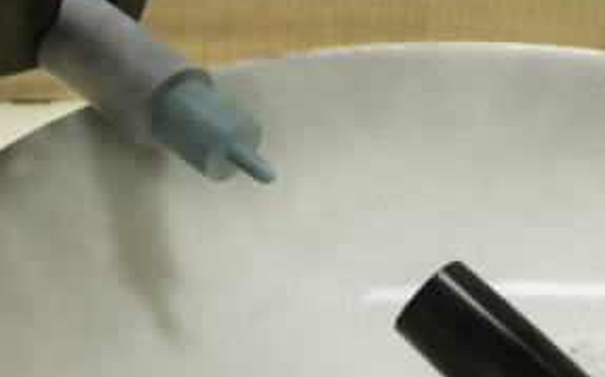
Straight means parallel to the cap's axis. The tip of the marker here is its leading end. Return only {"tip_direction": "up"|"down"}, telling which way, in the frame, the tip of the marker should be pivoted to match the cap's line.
{"tip_direction": "down"}
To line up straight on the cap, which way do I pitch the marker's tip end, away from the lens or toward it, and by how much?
Away from the lens, 5°
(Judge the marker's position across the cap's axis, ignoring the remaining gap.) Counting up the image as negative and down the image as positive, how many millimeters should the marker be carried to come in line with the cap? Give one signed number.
-2.3 mm
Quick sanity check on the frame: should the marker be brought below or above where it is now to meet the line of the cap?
Above
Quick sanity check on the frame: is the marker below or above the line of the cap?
Below
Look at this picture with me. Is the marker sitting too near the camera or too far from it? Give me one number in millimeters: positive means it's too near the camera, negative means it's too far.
+5.4 mm
